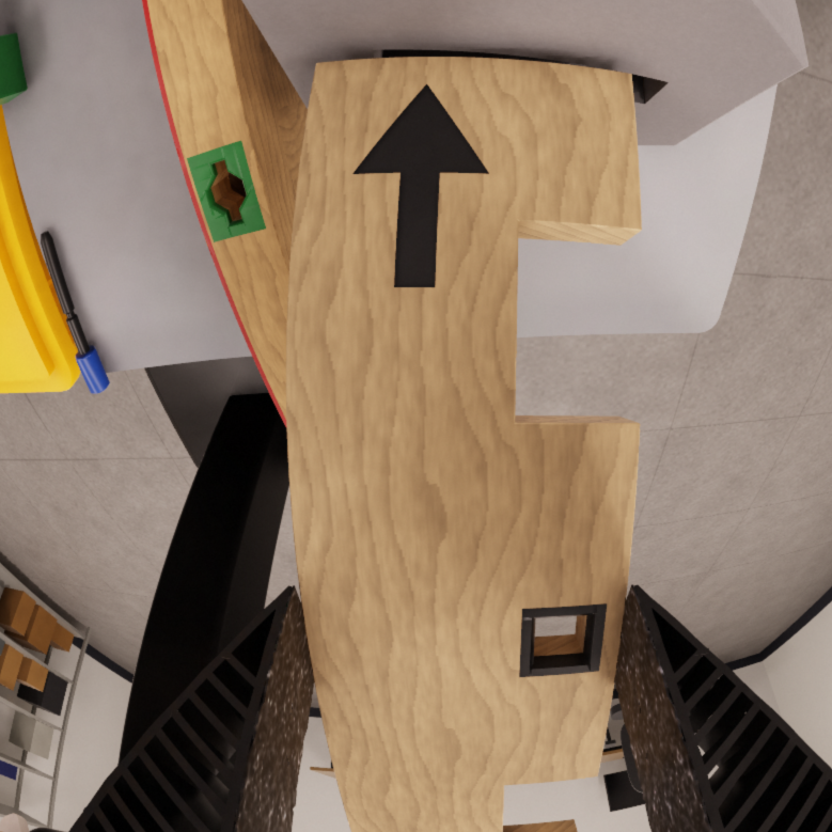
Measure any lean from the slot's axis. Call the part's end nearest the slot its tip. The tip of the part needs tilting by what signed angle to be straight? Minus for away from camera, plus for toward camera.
+6°

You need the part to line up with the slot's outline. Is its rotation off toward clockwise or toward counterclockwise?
It's off toward counterclockwise.

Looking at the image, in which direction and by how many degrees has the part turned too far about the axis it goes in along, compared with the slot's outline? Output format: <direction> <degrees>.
counterclockwise 3

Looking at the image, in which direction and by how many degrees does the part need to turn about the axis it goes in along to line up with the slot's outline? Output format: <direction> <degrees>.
clockwise 3

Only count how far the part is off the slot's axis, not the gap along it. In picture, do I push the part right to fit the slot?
Yes

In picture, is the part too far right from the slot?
No

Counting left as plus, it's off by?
12 mm

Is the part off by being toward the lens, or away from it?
Toward the lens, 9 mm.

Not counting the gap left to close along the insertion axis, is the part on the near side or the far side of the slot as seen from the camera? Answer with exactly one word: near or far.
near
